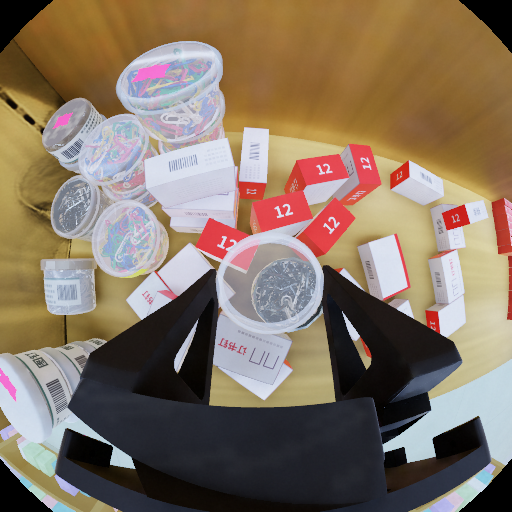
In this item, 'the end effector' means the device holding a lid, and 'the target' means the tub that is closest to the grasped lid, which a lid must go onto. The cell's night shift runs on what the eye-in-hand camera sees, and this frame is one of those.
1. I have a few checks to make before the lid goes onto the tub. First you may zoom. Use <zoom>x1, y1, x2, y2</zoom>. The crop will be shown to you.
<zoom>150, 200, 360, 410</zoom>
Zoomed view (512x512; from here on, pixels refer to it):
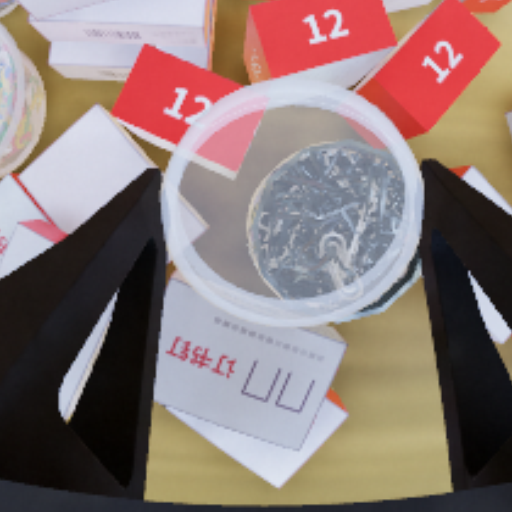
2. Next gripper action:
Tilt the lid's tail end 5° right and 23° toward the top of the picture, pivoting on its leading end. Move the lid 17.0 mm right and 7.6 mm toward the bottom of the picture. Then push it straight on.
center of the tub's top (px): (344, 231)
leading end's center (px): (292, 204)
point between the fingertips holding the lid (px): (291, 186)
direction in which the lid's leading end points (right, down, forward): [0.04, -0.29, 0.96]
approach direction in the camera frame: [-0.06, 0.12, 0.99]
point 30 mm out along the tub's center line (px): (374, 239)
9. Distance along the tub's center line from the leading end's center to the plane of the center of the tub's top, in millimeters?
Hard to tell when looking along the axis: probably 12 to 28 mm. A look from the side would settle it.
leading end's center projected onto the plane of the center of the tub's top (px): (281, 203)
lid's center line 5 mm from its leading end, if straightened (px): (294, 204)
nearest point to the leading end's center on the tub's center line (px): (367, 237)
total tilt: 24°
